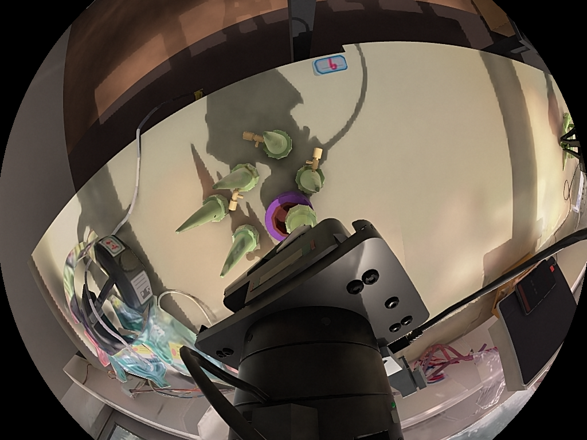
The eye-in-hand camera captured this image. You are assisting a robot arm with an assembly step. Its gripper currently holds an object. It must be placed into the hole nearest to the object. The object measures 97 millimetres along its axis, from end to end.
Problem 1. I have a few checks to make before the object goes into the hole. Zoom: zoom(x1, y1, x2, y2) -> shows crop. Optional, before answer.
zoom(250, 160, 350, 260)
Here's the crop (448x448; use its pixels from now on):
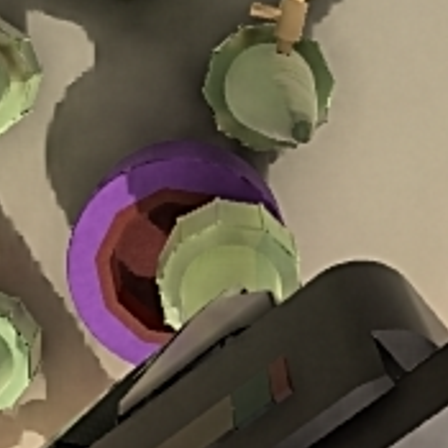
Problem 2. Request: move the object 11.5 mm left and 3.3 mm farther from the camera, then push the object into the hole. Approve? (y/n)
No. Tilt the object's rear end 7° closer to the camera, pivoting on its leading end. Then make that move, and push it straight in.
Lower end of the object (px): [229, 263]
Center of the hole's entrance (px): [179, 270]
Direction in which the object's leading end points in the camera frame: [0.01, -0.39, 0.92]
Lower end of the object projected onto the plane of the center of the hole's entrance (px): [228, 258]
